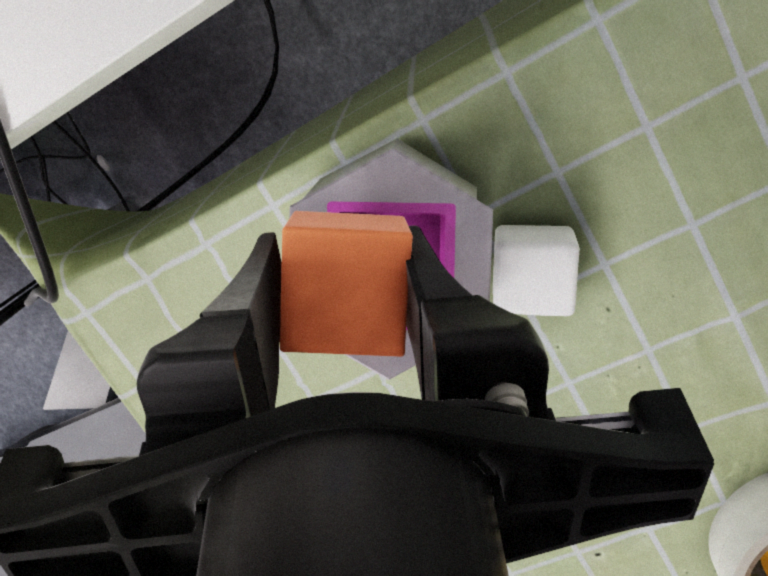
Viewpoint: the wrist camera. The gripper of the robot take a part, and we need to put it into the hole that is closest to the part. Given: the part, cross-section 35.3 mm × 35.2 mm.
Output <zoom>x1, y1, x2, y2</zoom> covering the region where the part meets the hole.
<zoom>200, 20, 580, 400</zoom>
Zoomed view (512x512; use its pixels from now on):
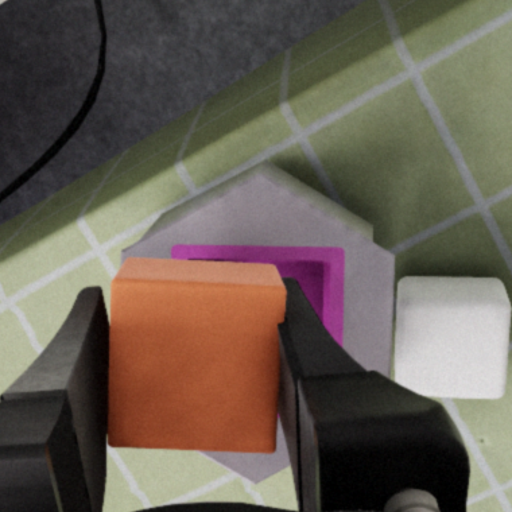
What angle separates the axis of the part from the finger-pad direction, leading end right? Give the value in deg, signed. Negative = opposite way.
0
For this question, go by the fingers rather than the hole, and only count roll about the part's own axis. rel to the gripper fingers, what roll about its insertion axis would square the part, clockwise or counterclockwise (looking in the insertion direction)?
counterclockwise
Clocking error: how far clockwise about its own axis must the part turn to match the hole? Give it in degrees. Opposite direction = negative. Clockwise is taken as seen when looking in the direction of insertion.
-2
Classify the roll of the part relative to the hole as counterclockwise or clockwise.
Clockwise
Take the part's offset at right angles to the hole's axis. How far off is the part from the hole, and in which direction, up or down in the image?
2 mm up
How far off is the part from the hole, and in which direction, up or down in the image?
2 mm up
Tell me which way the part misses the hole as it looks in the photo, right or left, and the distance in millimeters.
Left, 15 millimeters
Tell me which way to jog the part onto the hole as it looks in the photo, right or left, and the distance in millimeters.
Right, 15 millimeters
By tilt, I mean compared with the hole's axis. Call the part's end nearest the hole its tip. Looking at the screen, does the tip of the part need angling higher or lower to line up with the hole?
Lower
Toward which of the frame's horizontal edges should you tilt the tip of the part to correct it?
Toward the bottom edge
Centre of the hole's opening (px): x=257, y=332
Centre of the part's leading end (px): x=198, y=333
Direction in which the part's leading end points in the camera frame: [-0.04, -0.23, 0.97]
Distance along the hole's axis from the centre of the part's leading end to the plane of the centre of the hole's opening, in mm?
Hard to tell when looking along the axis: probably 7 to 33 mm. A side view would help.
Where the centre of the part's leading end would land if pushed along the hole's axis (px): x=199, y=326
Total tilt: 6°
